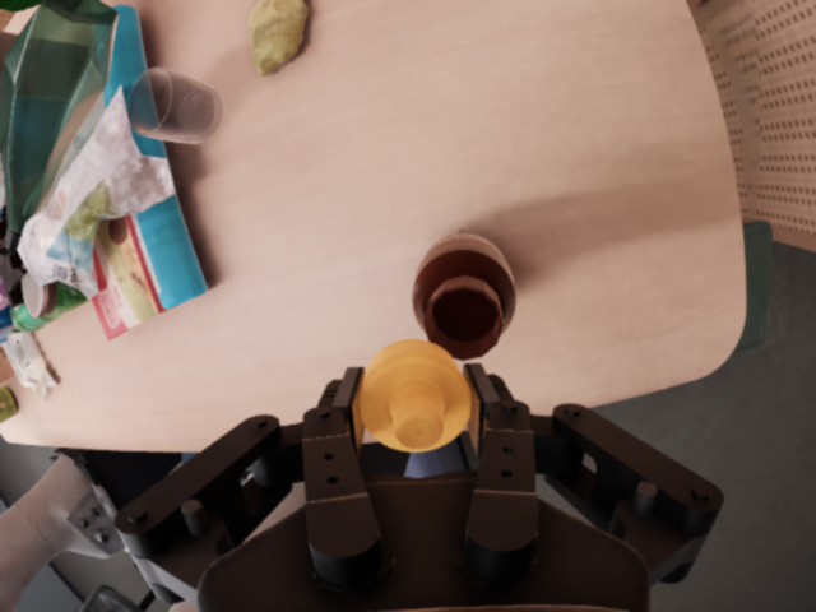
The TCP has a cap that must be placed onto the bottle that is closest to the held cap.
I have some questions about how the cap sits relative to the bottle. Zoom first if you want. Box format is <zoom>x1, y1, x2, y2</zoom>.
<zoom>320, 230, 540, 450</zoom>
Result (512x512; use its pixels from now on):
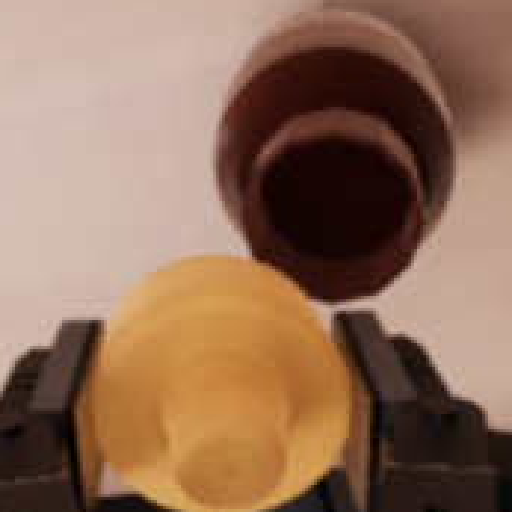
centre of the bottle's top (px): (332, 219)
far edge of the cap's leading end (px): (191, 442)
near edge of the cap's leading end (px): (240, 253)
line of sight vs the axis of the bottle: 20°
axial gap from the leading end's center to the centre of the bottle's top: 25.2 mm
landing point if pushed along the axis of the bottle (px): (236, 294)
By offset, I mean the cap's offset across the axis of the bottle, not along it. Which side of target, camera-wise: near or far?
Far.
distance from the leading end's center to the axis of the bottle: 24.9 mm
